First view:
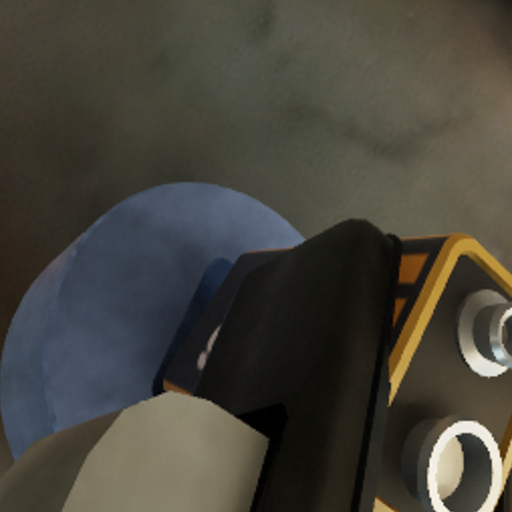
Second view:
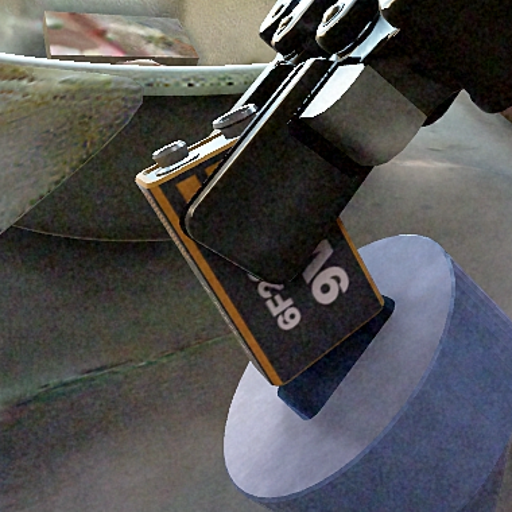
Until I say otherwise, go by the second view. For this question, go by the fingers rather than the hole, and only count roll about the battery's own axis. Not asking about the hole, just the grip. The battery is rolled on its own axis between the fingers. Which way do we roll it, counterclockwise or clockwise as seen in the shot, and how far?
Clockwise, 2.3°
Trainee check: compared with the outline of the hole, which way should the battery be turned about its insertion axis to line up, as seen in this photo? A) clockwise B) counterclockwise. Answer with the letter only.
B
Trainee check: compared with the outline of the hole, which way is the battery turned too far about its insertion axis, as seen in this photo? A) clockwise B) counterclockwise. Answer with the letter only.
A
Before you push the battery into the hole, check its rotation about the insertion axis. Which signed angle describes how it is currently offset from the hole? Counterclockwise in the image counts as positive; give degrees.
-2.3°
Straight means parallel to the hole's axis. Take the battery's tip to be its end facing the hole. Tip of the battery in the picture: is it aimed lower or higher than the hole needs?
lower
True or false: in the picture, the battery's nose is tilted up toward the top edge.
False
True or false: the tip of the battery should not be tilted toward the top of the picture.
False
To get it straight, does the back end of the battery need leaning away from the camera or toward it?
Toward the camera
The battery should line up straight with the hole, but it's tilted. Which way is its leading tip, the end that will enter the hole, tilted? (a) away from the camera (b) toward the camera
b
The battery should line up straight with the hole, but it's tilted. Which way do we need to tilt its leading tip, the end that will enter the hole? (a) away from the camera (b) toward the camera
a
